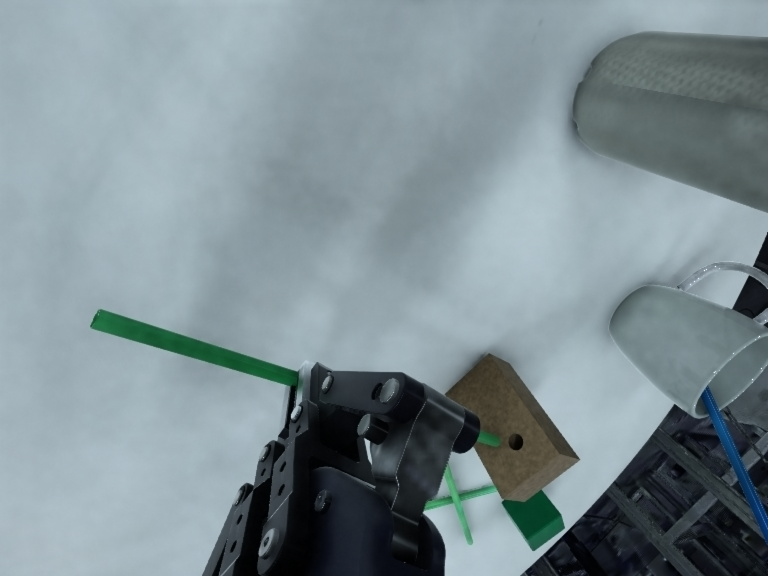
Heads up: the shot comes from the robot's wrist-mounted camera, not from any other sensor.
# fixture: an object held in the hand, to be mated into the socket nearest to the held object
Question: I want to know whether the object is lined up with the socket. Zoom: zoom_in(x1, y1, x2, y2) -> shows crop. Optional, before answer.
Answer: zoom_in(440, 400, 540, 500)
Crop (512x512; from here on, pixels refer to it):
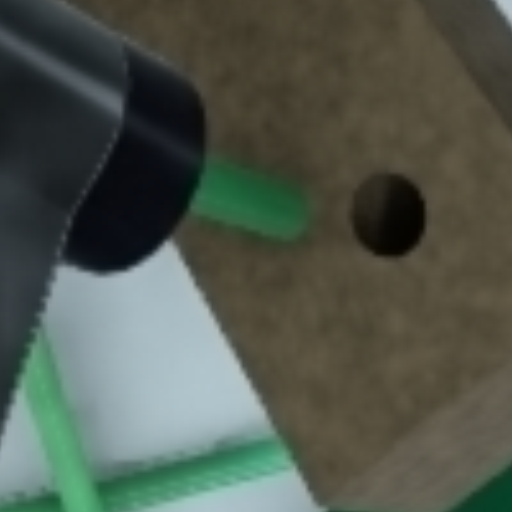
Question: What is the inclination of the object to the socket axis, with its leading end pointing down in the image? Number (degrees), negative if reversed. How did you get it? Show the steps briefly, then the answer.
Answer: Leading end at x=286, y=211
10 mm back along its center line: x=245, y=198
If it were straight, that would be at x=246, y=200
The difference has a component of 1.4 px up in the image
At about 7.78 px/mm, that's 1.4 / 7.78 = 0.2 mm
Its back end leans asin(0.2 / 10) = 1° that way, so its leading end points down in the image
So: 1
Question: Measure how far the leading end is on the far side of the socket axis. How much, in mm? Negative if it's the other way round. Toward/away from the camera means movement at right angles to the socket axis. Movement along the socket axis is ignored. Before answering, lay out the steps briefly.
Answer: Leading end at x=286, y=211, socket at x=387, y=214
Gap along the axis ≈ 9.9 mm
Pushed straight in, it lands at x=323, y=221
Its miss has a component of 62.2 px away from the camera
Scale that way ≈ 6.68 px/mm
Offset = 62.2 / 6.68 = 9.3 mm
So: 9.3
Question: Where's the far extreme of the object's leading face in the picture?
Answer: x=263, y=204
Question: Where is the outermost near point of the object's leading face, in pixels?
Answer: x=309, y=217
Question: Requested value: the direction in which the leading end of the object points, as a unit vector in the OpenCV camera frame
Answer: [0.70, 0.38, 0.60]
